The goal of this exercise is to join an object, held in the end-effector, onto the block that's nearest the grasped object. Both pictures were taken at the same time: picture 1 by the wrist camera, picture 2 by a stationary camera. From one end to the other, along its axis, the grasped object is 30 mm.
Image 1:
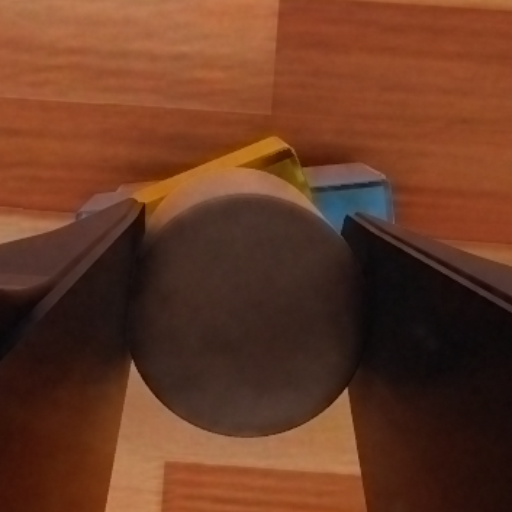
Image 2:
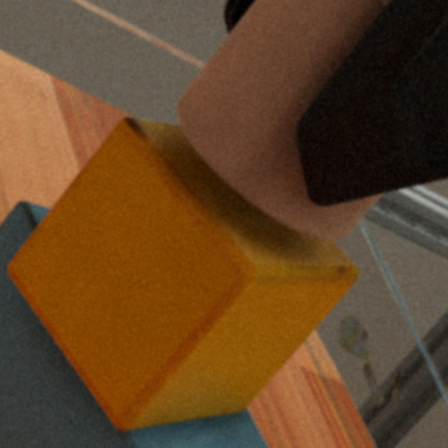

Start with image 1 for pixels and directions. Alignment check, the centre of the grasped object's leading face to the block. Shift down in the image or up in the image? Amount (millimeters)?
Down, 2 mm
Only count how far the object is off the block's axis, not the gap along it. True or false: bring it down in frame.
True
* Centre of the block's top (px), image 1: (239, 268)
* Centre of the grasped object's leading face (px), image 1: (235, 263)
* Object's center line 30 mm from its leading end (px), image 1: (245, 316)
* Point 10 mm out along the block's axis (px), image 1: (241, 282)
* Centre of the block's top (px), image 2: (248, 194)
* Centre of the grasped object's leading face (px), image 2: (261, 168)
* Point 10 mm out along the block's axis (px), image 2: (292, 140)
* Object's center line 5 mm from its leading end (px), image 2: (284, 140)
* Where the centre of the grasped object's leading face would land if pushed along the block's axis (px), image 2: (241, 194)
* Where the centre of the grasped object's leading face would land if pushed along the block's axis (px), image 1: (234, 257)
